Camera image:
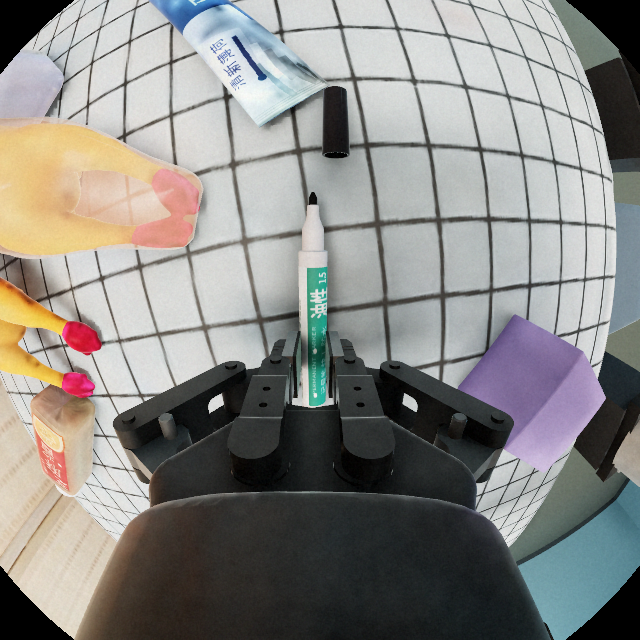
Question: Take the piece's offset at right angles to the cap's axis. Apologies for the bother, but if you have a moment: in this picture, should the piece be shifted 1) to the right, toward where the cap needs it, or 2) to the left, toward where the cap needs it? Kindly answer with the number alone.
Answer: 1
